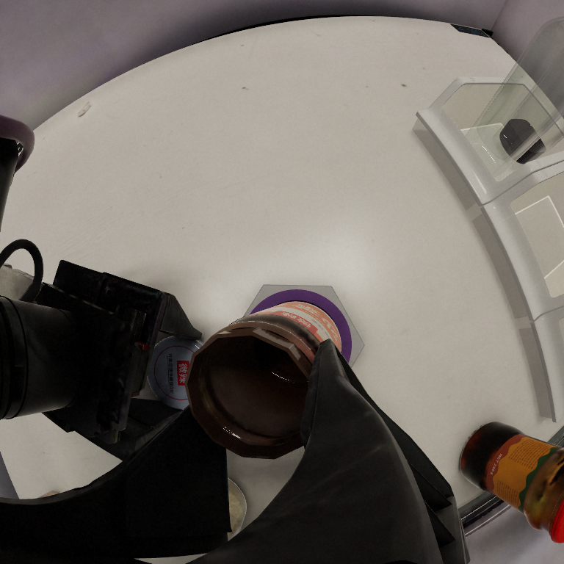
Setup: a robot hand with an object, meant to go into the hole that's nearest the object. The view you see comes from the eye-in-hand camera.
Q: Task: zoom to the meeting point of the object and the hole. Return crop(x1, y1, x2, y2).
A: crop(210, 250, 380, 420)
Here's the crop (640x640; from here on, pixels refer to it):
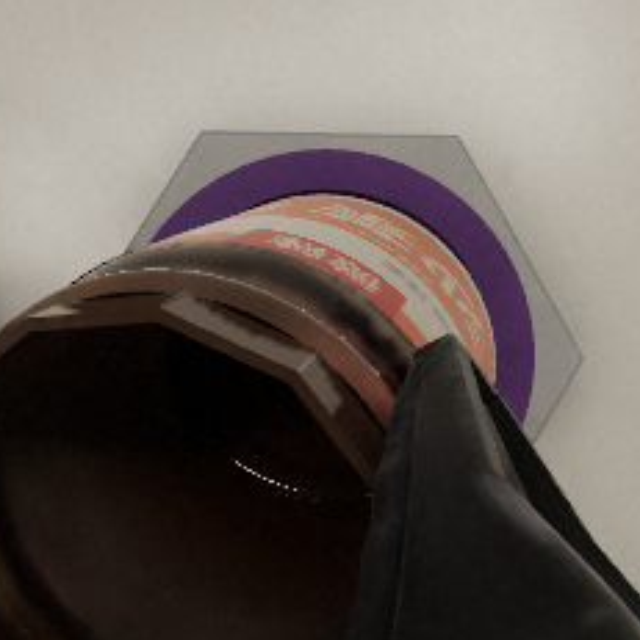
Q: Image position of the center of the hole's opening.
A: (324, 357)
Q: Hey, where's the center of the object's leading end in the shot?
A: (329, 357)
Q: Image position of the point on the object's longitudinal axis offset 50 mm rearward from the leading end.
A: (257, 437)
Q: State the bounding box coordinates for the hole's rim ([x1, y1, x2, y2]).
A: [155, 190, 493, 524]
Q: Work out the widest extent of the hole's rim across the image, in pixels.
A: 339 px
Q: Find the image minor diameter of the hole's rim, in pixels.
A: 332 px
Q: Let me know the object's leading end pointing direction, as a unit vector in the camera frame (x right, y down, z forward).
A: [0.25, -0.01, 0.97]
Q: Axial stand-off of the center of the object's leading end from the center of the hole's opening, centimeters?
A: Can't tell exactly when looking along the axis: about 0.00 to 1.10 cm. A side view would help.
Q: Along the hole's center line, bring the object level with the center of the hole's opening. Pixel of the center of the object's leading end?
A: (329, 356)
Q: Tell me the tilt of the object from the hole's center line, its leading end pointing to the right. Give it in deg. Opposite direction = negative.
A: 12.2
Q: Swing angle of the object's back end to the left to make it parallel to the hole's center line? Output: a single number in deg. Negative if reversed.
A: -12.2
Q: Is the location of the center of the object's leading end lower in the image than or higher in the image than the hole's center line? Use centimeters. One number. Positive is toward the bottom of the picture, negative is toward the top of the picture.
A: -0.02
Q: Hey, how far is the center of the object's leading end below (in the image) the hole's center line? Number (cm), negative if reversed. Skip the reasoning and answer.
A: -0.02
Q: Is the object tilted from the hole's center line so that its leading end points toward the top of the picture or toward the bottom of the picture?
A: Up
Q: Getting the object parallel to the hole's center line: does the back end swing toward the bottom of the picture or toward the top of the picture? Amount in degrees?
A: Up, 12.0°
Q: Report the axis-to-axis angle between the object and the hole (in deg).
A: 17.3°
